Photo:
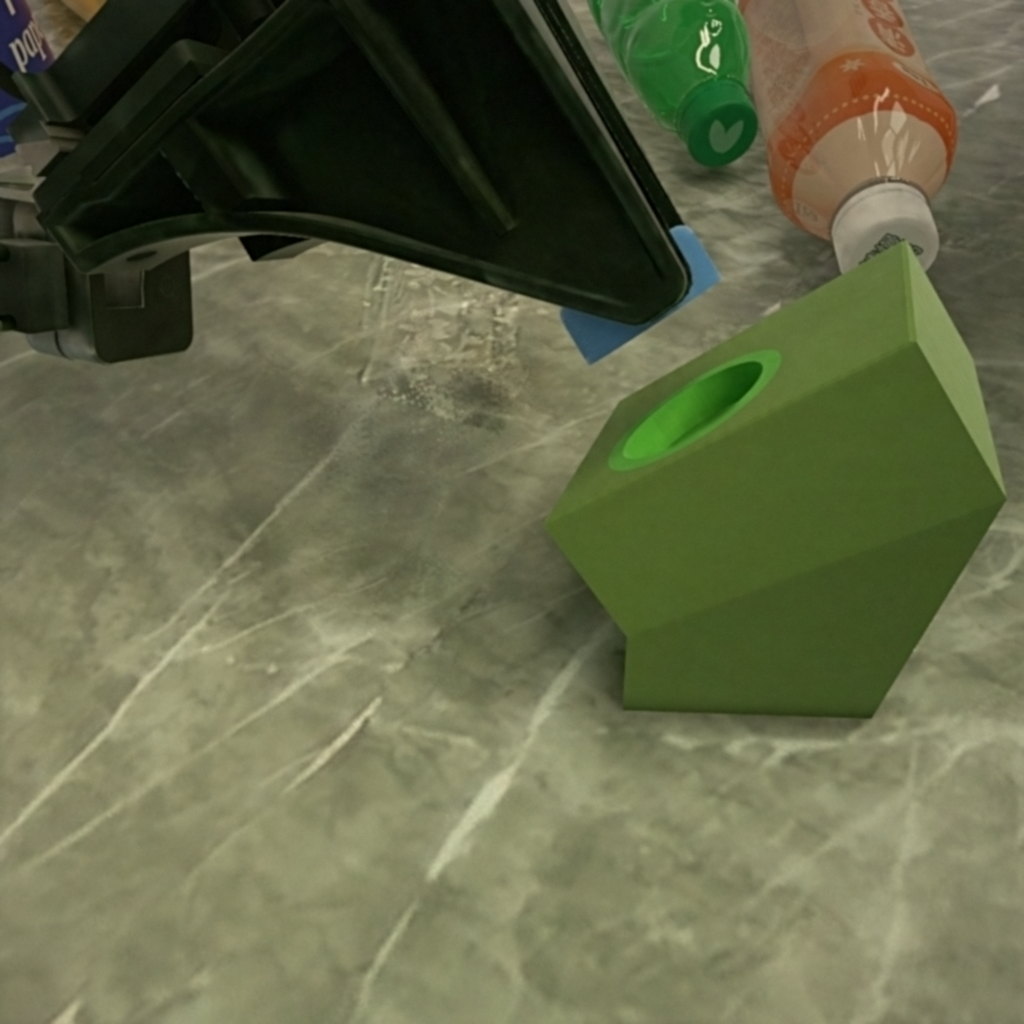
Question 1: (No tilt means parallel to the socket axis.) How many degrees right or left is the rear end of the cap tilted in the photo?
2° right.

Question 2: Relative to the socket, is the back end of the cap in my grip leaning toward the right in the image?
Yes

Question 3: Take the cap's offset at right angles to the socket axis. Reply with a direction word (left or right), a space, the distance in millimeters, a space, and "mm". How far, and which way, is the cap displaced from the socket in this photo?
right 3.6 mm

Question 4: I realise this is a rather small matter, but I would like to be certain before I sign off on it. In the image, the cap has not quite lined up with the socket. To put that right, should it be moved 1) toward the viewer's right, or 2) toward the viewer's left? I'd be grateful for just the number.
2

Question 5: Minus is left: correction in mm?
-3.6 mm

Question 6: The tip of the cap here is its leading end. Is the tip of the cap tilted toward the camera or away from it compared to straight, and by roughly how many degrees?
Toward the camera, 7°

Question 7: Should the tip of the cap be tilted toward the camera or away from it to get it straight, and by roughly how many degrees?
Away from the camera, 7°

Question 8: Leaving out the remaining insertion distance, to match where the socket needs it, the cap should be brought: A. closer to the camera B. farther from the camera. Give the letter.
A

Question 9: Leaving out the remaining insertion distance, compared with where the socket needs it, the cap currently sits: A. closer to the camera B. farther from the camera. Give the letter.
B
